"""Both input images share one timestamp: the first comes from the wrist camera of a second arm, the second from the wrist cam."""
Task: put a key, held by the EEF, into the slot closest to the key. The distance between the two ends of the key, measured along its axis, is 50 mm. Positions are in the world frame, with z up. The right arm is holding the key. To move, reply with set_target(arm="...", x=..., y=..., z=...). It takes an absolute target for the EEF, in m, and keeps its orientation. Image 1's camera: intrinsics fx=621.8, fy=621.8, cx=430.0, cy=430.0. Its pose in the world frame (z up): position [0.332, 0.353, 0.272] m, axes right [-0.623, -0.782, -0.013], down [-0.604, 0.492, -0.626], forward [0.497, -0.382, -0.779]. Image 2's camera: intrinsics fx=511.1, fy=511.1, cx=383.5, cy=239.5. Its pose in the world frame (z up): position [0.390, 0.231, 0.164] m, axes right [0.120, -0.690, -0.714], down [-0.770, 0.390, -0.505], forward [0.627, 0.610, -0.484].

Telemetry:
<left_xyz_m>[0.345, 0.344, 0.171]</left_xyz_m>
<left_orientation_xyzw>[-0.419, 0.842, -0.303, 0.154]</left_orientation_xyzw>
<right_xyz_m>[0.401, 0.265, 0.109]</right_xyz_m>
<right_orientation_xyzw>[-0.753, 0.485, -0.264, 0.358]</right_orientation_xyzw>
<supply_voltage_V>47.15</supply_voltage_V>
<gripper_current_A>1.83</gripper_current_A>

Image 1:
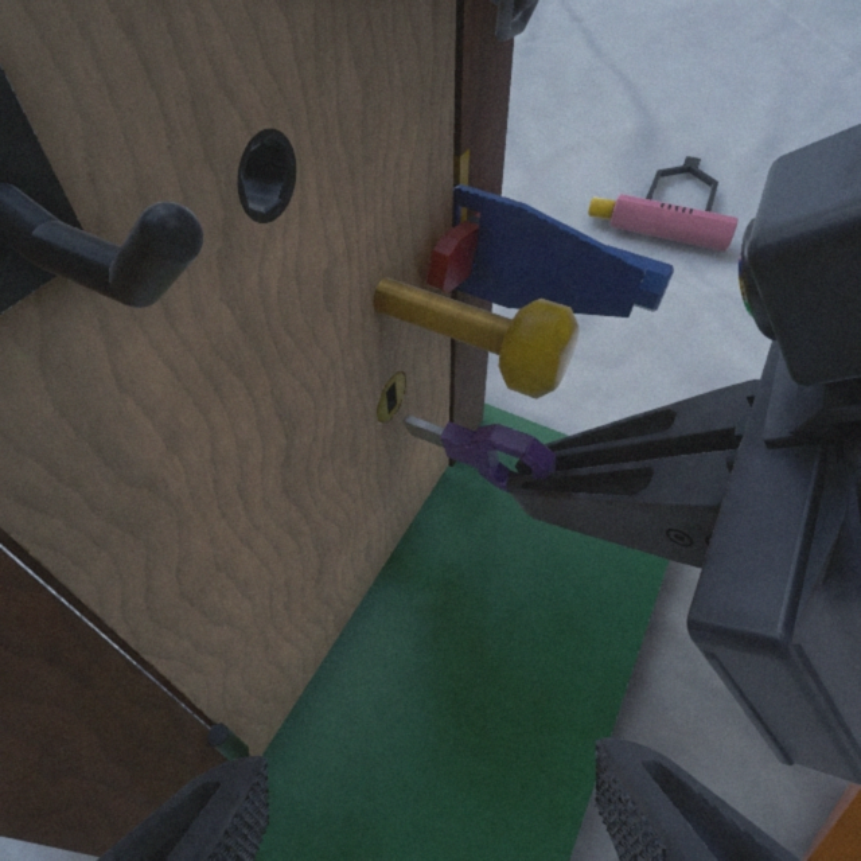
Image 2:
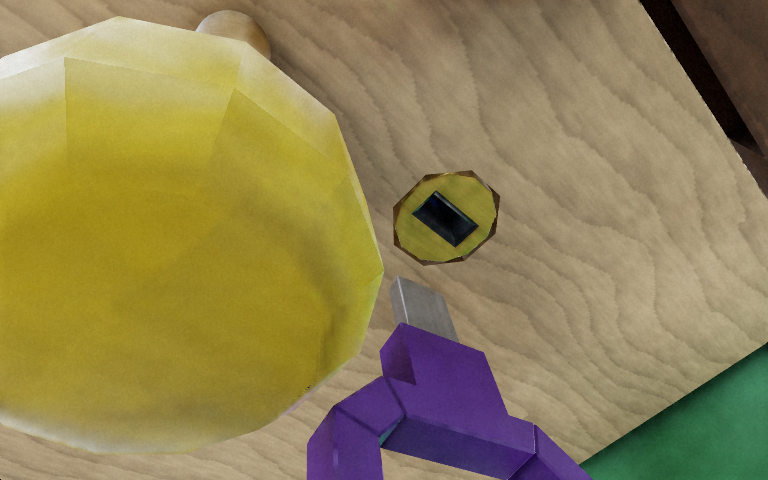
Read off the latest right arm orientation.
[-0.753, 0.485, -0.264, 0.358]

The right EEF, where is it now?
[0.401, 0.265, 0.109]

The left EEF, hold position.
set_target(arm="left", x=0.345, y=0.344, z=0.171)
